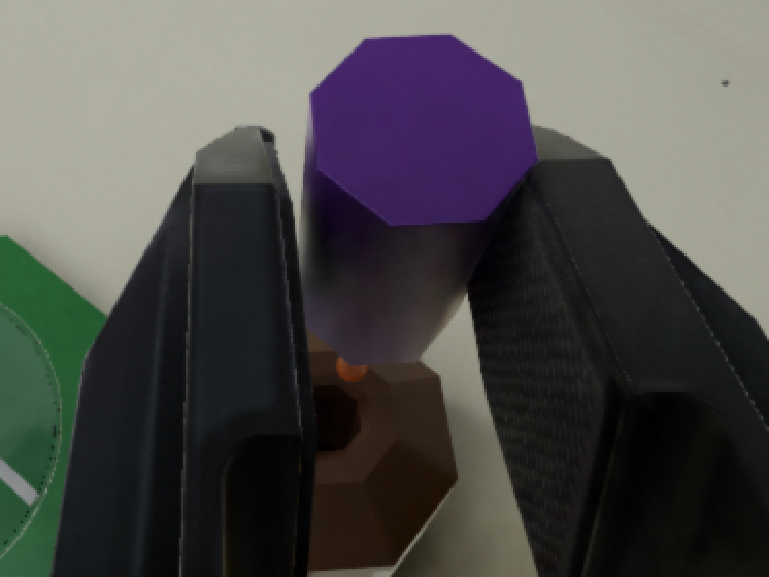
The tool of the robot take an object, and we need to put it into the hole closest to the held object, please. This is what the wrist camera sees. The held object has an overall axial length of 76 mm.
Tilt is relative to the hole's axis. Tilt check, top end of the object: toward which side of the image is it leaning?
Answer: Right
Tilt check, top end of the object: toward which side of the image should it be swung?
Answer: Left
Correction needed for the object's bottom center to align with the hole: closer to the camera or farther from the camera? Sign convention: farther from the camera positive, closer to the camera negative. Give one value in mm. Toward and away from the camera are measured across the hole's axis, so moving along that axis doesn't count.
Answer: -2
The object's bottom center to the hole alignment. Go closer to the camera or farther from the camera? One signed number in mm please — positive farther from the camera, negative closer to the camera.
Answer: -2
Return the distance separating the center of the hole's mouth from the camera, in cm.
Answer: 16.7 cm
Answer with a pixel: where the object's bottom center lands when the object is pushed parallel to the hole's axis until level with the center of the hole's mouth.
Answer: (344, 405)
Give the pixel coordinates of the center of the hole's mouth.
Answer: (327, 415)
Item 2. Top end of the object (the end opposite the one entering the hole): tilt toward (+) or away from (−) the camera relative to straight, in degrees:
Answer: 3.6°
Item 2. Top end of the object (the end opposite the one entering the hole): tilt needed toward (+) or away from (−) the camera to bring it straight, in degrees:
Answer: -3.6°
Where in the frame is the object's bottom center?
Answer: (350, 370)
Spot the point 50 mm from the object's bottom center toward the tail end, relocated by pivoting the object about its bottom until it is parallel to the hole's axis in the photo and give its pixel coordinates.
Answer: (377, 216)
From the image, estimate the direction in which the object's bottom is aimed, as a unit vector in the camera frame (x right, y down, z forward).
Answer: [0.02, 0.48, 0.88]
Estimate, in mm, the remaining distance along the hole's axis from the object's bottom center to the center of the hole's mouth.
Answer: 18 mm
